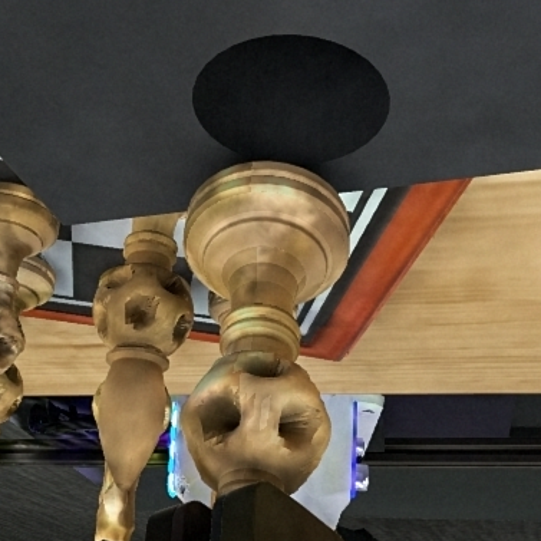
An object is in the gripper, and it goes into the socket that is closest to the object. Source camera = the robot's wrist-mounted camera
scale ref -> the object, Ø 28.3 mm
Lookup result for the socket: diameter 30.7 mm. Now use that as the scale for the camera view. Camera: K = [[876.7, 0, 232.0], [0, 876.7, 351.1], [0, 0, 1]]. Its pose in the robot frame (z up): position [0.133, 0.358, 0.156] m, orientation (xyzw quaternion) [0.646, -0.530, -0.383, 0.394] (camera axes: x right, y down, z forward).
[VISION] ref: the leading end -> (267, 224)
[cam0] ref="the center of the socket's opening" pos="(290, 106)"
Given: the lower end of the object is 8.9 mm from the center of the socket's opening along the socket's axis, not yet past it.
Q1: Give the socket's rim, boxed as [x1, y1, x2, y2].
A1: [192, 34, 389, 164]

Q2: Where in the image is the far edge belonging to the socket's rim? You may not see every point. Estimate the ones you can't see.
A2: (285, 165)

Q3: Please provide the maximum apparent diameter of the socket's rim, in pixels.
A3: 198 px

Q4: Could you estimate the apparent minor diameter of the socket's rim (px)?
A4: 130 px

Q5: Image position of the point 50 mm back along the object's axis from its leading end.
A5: (248, 467)

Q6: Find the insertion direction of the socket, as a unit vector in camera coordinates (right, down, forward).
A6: [0.08, -0.91, 0.40]

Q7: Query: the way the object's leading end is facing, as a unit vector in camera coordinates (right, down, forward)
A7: [0.08, -0.76, 0.64]

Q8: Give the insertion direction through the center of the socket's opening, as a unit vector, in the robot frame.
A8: [0.00, 0.00, -1.00]

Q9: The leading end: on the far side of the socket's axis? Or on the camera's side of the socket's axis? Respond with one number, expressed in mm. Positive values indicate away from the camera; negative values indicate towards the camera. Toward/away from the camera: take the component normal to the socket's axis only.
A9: 20.5

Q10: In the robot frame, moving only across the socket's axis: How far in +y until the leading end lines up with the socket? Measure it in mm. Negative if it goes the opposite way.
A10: 0.8

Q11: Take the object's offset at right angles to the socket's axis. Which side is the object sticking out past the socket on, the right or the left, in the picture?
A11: left

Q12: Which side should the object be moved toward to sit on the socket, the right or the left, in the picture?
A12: right

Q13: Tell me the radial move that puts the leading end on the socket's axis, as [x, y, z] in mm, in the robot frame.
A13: [20.6, 0.8, 0.0]

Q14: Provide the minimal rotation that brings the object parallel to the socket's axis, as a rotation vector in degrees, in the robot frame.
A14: [3, -16, 0]

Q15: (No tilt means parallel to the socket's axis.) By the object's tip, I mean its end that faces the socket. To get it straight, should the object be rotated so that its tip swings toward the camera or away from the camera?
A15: Toward the camera

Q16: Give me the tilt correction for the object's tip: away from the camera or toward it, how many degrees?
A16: Toward the camera, 17°

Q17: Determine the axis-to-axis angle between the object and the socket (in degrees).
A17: 17°
